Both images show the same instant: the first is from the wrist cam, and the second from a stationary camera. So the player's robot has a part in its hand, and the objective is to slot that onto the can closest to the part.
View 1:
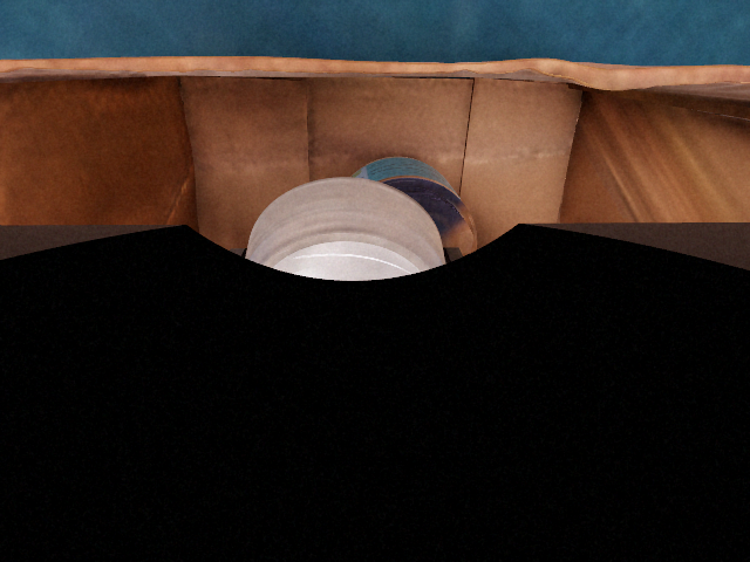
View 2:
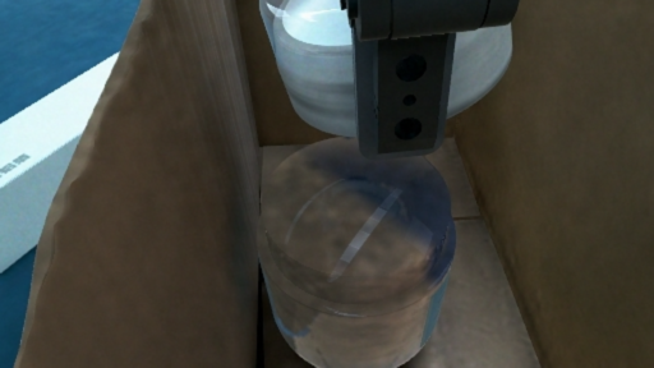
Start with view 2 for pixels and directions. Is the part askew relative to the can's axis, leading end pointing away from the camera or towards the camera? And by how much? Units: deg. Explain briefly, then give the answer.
If it were straight, the part would be seen about 59° from end-on
It's seen about 58° from end-on
Its tail end leans 59 - 58 = 1° towards the camera, so its leading end points away from the camera
Answer: 1 degree away
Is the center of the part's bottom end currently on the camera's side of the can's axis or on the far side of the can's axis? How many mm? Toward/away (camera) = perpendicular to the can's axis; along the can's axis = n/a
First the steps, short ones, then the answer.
View 2: leading end at [394, 63], can at [354, 196]
View 1: leading end at [346, 262], can at [409, 264]
Let g be the gap along the axis, d the offset away from view 2's camera, and s the offset to the right in view 2
s ≈ 11.2 mm
In view 2 it looks 43.2 mm out along the axis: 0.68 g + 0.73 d - 0.04 s = 43.2
In view 1 it looks -22.0 mm across the axis (right is positive): -0.89 d + 0.45 s = -22.0
Solving: g = 31.6 mm, d = 30.4 mm
Answer: 30.4 mm to the far side
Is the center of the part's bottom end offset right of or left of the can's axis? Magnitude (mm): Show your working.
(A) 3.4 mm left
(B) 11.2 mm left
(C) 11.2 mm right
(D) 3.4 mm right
Leading end at [394, 63], can at [354, 196]
Gap along the axis ≈ 31.5 mm
Pushed straight on, it lands at [389, 137]
Its miss has a component of 32.0 px right
Scale that way ≈ 2.86 px/mm
Offset = 32.0 / 2.86 = 11.2 mm
Answer: C
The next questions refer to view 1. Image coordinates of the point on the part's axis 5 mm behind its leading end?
[346, 271]
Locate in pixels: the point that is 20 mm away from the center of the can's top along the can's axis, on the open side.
[415, 284]
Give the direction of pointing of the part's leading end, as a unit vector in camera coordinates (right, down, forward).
[-0.04, -0.67, 0.74]
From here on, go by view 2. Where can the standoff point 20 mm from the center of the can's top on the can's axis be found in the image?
[354, 150]
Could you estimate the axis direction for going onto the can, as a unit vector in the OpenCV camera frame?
[0.04, 0.70, 0.71]
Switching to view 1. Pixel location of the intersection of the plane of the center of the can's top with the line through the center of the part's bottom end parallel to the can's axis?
[345, 231]
